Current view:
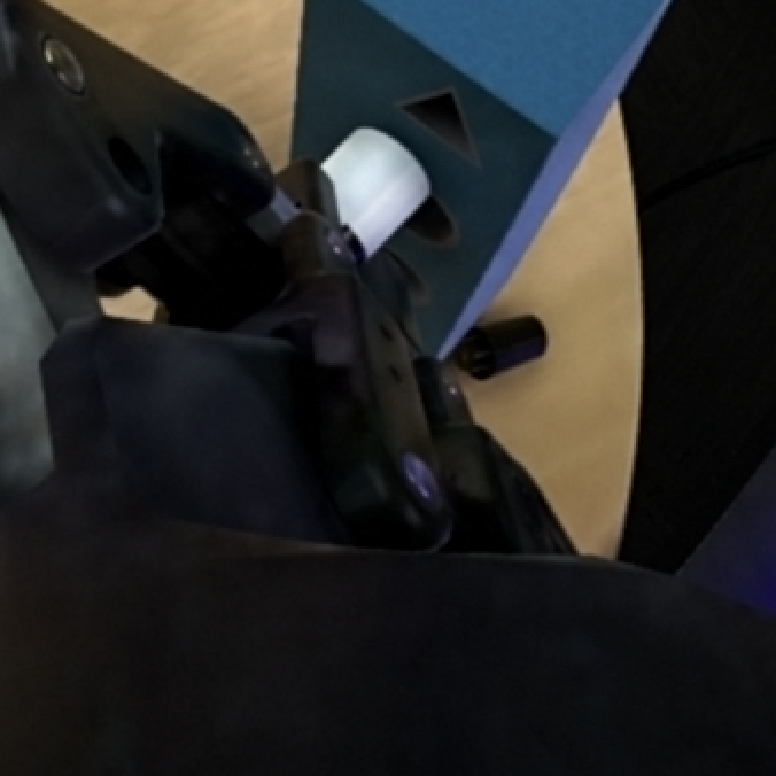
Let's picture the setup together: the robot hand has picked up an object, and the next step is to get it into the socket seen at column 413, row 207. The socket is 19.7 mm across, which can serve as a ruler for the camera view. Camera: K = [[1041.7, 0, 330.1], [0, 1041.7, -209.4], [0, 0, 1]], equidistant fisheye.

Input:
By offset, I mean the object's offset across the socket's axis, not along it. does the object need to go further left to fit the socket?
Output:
no
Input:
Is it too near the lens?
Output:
Yes
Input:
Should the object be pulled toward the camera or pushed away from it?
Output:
pushed
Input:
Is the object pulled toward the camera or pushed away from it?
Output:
pulled
